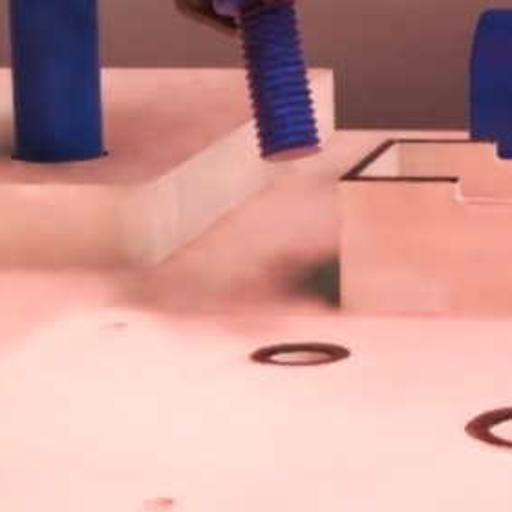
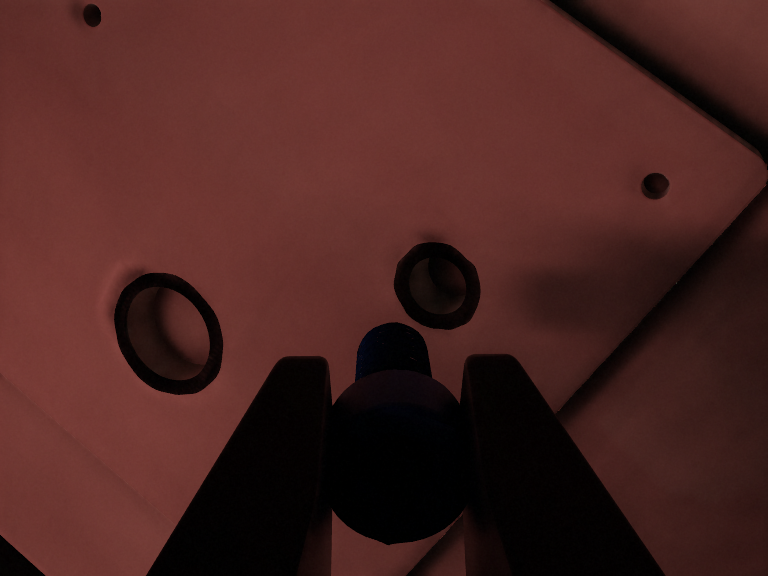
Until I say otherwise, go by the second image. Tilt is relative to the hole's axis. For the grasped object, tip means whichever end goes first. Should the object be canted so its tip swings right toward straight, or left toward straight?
Right
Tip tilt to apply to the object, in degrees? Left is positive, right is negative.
-21°
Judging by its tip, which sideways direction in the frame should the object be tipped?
Right
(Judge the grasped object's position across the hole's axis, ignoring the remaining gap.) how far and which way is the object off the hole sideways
2.5 mm right
